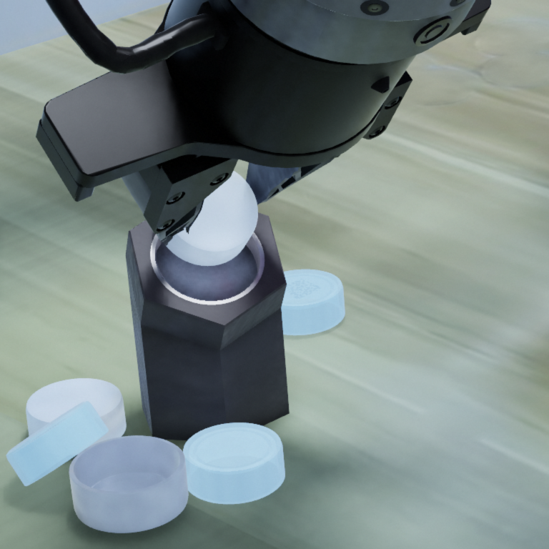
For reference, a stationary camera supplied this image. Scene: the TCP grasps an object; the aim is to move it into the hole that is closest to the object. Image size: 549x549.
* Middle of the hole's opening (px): (207, 256)
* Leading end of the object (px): (202, 220)
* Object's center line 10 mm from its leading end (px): (209, 209)
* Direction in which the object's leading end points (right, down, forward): [-0.26, 0.36, 0.89]
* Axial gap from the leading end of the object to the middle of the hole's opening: 5.1 mm
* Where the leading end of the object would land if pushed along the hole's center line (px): (201, 229)

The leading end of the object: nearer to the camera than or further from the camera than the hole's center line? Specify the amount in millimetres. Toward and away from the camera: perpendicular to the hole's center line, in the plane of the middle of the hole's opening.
Further, 10.2 mm

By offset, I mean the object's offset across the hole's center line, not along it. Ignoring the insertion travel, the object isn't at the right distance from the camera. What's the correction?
Bring it closer to the camera.

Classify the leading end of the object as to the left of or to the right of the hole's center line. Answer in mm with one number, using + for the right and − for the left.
-3.7

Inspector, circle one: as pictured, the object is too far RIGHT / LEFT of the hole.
Left

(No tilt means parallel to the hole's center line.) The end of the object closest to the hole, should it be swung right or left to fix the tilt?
It should be swung right.

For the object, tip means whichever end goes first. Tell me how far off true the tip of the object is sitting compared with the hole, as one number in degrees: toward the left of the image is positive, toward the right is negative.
9.4°

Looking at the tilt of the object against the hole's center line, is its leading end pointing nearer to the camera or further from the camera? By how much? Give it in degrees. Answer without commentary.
Further, 10.5°

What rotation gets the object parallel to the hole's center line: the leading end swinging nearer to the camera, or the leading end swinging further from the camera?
Nearer
